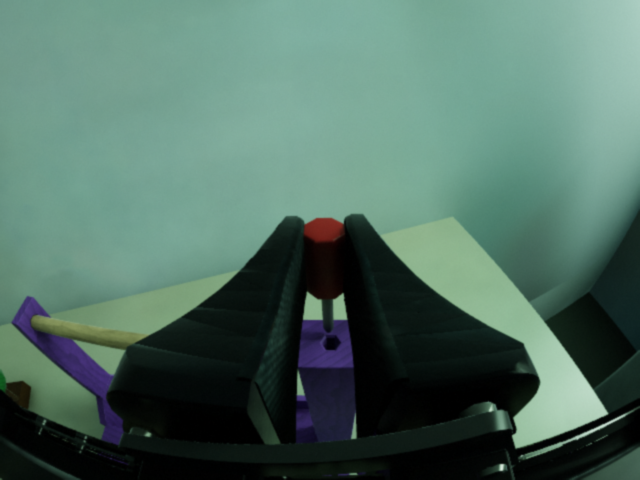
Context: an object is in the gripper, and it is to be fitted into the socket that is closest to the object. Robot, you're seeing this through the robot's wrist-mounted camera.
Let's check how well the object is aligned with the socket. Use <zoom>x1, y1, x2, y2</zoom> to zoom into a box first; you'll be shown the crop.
<zoom>280, 260, 390, 370</zoom>
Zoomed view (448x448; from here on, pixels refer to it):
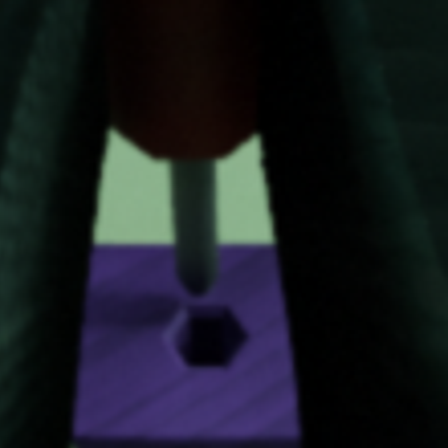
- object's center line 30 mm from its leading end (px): (187, 57)
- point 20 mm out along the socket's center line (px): (198, 217)

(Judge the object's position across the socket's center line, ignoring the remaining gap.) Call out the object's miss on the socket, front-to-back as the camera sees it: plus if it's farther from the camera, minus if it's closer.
+4.2 mm

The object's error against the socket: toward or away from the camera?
Away
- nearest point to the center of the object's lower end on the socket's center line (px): (204, 326)

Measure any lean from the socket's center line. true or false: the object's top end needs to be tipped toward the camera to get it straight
true

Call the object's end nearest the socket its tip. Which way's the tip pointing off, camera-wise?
Toward the camera.
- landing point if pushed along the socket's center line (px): (198, 299)
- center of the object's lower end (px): (198, 289)
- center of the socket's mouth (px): (204, 336)

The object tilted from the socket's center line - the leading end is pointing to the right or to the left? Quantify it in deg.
0°
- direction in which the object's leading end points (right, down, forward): [0.05, 0.81, 0.58]
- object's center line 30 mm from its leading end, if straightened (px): (186, 85)
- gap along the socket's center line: 1.9 mm
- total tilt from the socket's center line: 6°
